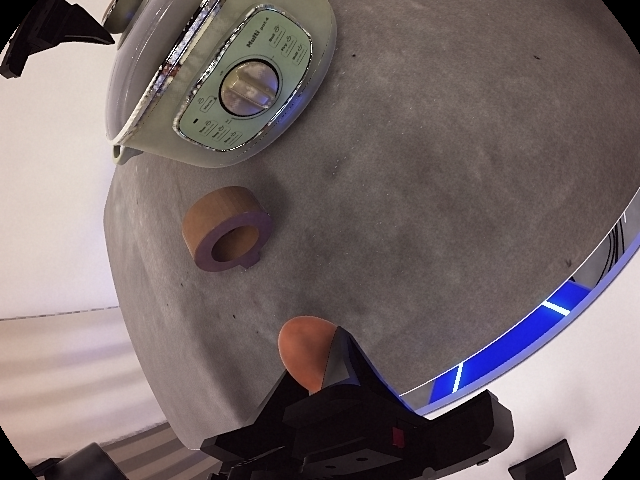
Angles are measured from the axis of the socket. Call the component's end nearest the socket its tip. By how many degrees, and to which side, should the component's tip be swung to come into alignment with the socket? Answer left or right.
10 degrees, right

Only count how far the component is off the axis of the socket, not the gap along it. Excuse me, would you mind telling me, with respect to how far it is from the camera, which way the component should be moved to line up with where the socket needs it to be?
Farther from the camera
